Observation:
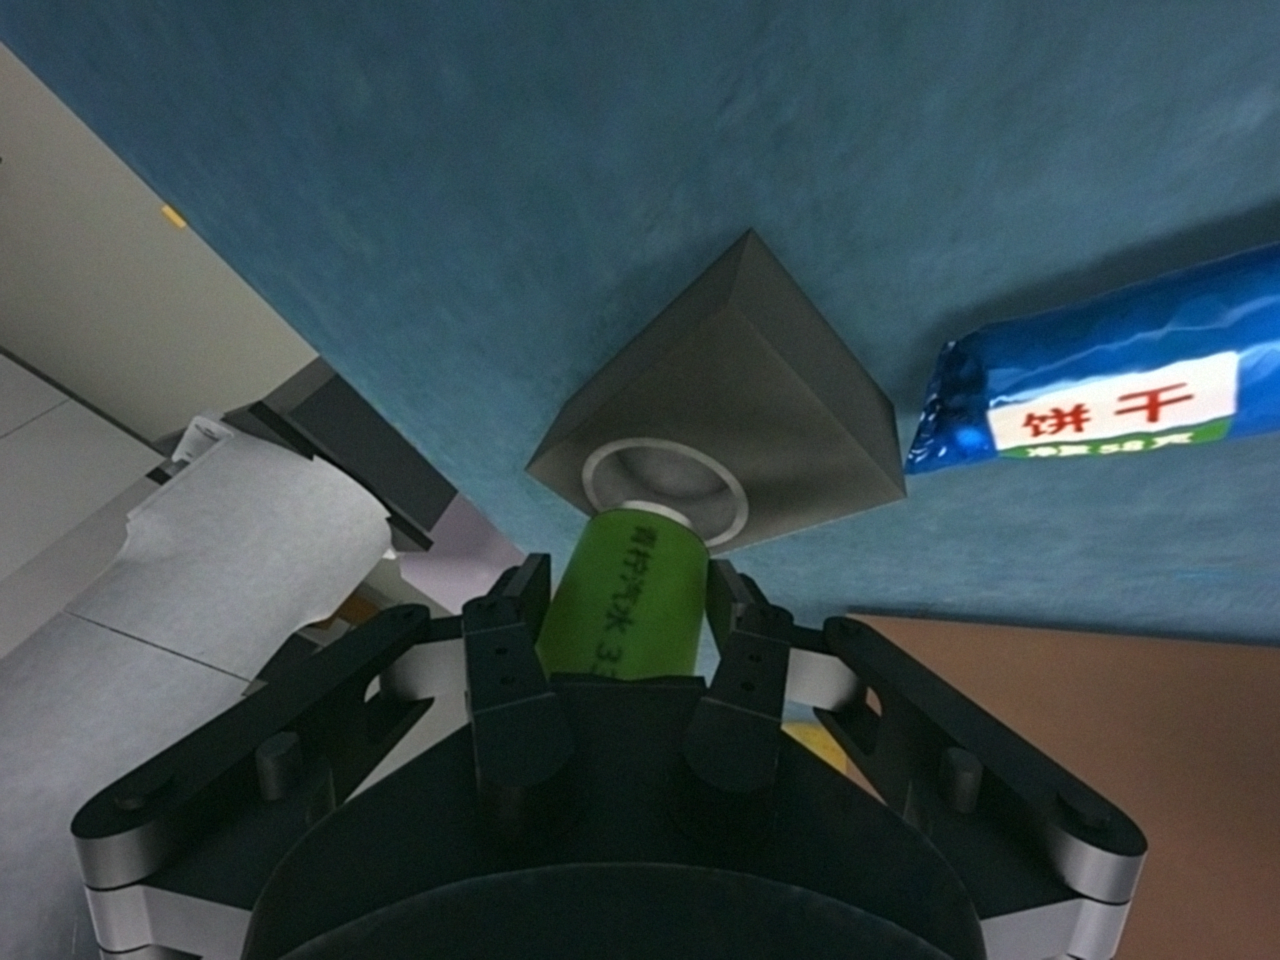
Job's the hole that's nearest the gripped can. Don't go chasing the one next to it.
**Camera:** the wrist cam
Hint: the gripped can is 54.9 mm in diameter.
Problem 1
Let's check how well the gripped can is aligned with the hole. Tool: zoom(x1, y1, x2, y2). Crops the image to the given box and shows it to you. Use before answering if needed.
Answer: zoom(460, 390, 870, 800)
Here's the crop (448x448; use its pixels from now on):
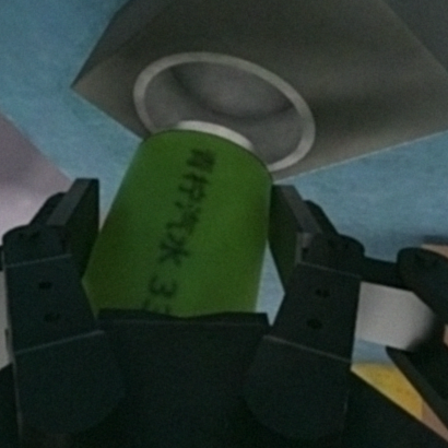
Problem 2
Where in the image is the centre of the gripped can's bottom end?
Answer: (206, 163)
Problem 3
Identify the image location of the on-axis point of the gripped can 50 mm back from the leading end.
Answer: (170, 287)
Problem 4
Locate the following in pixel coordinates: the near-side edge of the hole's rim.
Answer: (237, 67)
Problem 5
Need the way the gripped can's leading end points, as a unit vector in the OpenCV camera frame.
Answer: [0.24, -0.69, 0.68]
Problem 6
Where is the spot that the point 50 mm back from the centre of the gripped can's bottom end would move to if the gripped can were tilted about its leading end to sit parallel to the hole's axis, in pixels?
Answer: (166, 291)
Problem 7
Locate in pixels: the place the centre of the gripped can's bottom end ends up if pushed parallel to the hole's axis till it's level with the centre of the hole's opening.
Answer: (210, 150)
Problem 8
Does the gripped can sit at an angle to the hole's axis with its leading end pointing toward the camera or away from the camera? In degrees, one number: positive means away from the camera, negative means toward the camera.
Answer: +5
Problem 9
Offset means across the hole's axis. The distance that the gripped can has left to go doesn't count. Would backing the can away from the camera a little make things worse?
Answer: Yes
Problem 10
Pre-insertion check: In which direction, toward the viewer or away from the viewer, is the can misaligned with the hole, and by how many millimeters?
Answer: Away from the viewer, 21.0 mm
